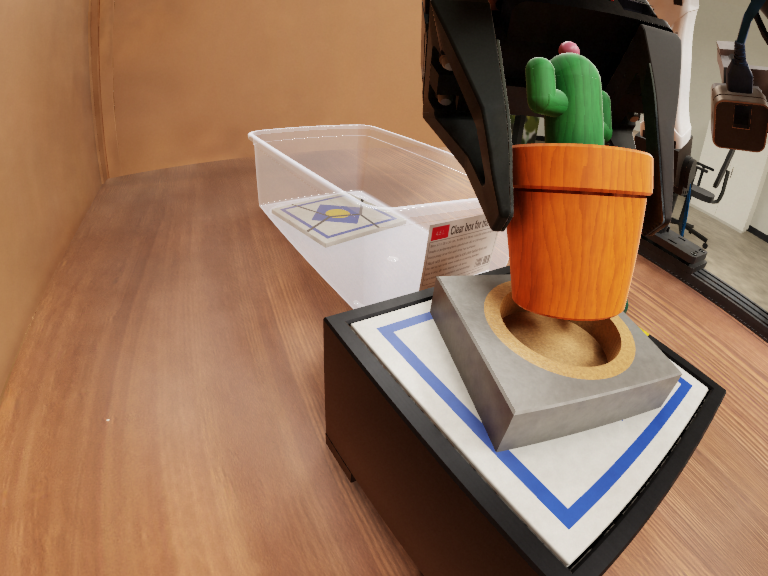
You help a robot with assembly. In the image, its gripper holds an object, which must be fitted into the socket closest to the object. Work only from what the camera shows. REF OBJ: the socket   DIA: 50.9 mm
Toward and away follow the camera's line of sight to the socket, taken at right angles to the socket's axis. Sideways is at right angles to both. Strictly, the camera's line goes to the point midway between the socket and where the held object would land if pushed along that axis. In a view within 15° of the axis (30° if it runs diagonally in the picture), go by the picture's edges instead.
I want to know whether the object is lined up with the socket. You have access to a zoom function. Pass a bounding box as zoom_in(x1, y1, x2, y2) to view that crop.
zoom_in(308, 0, 768, 460)
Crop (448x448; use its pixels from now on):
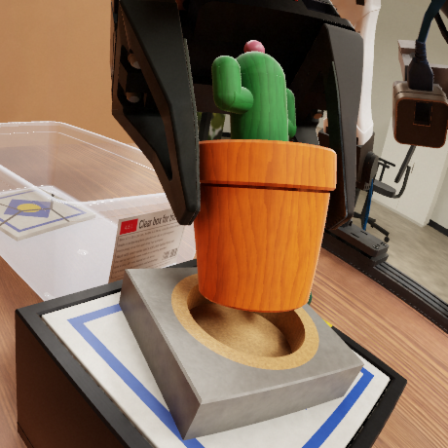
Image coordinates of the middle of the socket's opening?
[247, 313]
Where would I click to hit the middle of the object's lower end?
[253, 294]
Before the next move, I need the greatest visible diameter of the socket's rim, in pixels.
125
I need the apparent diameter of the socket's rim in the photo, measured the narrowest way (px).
67
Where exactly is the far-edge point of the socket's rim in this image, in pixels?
[257, 286]
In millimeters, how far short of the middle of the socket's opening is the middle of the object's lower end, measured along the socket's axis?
8 mm
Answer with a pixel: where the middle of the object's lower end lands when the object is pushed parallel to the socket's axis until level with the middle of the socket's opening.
[247, 310]
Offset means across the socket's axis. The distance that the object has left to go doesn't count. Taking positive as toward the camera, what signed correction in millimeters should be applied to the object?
+2 mm
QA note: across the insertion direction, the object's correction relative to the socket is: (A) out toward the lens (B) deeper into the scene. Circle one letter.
A
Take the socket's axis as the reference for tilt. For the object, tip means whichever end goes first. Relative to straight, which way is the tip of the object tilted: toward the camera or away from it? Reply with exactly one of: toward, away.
toward
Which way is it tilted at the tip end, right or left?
right
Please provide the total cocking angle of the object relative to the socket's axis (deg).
18
